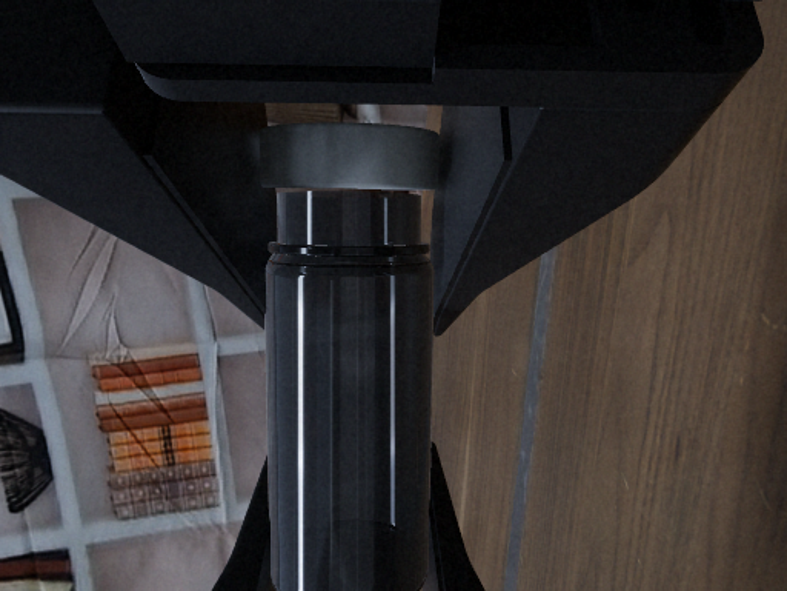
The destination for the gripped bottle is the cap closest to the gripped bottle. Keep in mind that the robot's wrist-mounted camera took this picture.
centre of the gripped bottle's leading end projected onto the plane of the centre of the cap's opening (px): (349, 188)
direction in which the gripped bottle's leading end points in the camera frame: [0.01, -0.99, -0.13]
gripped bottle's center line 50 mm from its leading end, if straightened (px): (350, 418)
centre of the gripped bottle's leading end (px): (349, 195)
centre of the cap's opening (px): (350, 188)
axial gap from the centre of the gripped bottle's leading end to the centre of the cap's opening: 1 mm
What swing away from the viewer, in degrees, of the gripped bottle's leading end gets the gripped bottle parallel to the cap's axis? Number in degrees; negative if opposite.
-3
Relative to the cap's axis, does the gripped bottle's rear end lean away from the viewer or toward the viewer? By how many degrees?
toward, 3°
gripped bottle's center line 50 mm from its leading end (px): (350, 422)
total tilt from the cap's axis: 3°
